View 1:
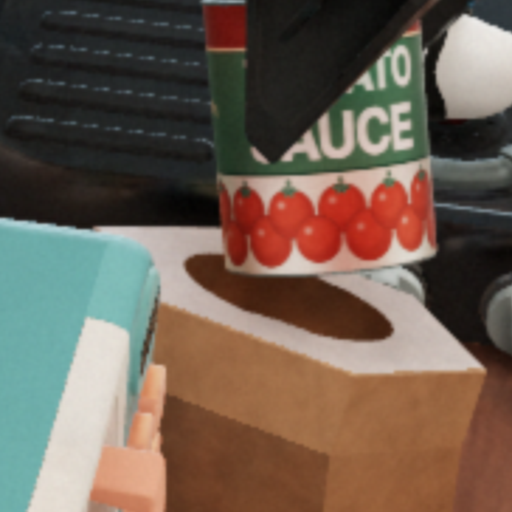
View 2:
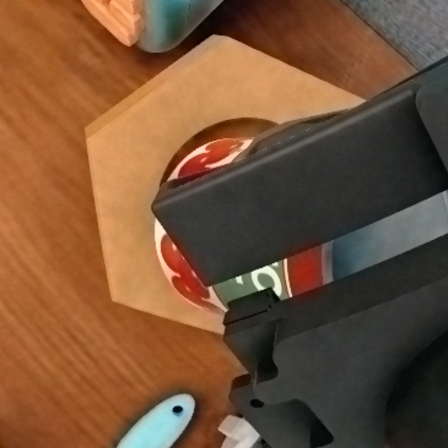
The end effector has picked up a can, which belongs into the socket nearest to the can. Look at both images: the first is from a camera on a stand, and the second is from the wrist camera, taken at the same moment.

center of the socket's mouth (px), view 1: (288, 296)
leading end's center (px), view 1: (331, 261)
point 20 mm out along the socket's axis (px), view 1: (308, 235)
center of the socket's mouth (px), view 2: (244, 203)
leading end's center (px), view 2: (233, 226)
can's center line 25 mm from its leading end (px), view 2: (277, 232)
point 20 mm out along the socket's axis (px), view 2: (259, 218)
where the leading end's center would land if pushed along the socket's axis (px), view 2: (222, 214)
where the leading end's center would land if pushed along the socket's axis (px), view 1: (315, 307)
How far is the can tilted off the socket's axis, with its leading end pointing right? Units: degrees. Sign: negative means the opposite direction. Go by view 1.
+23
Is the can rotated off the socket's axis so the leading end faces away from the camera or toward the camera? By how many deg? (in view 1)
6° toward
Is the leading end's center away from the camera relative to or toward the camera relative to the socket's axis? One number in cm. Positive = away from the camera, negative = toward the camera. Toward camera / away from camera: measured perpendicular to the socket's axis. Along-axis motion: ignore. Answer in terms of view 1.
-0.27
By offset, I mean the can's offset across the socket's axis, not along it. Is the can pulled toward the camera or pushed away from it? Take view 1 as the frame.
pulled
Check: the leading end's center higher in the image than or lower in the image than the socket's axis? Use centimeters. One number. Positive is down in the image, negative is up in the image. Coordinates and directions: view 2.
+0.38
